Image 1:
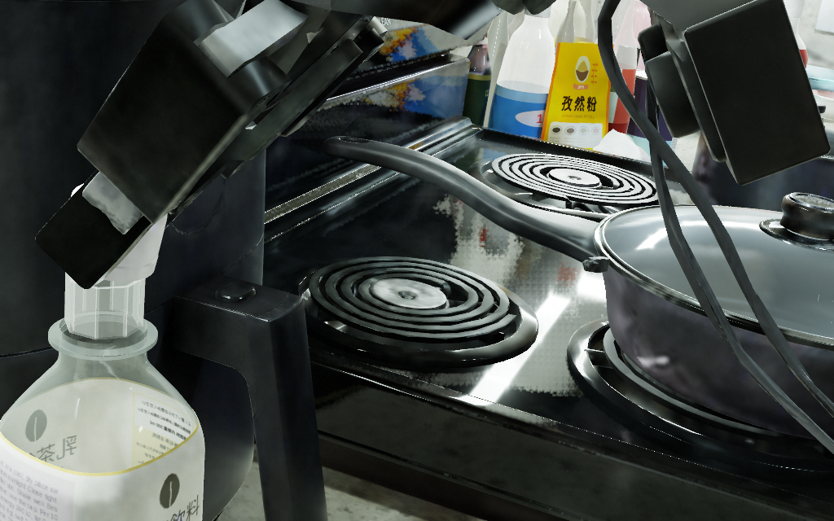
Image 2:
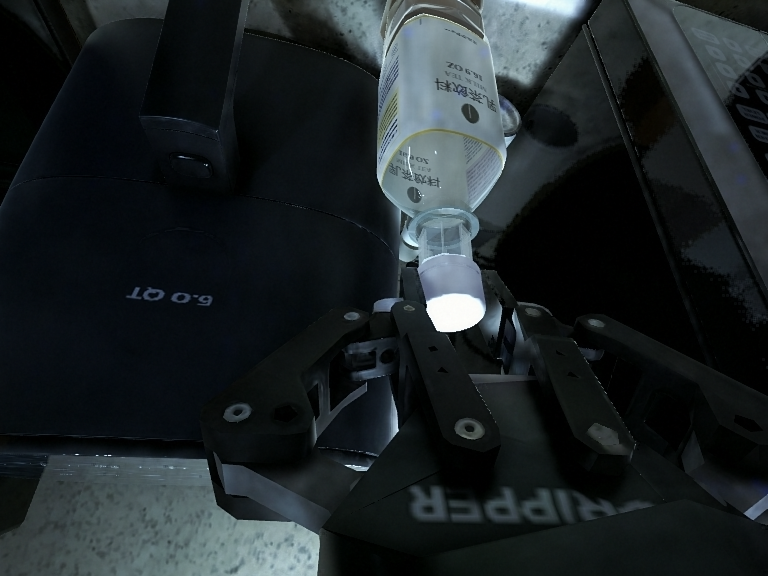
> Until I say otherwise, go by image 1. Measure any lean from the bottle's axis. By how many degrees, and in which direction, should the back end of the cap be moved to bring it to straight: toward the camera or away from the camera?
5°, away from the camera
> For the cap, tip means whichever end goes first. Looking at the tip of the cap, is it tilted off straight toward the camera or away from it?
Away
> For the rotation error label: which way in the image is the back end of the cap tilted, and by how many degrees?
Right, 11°
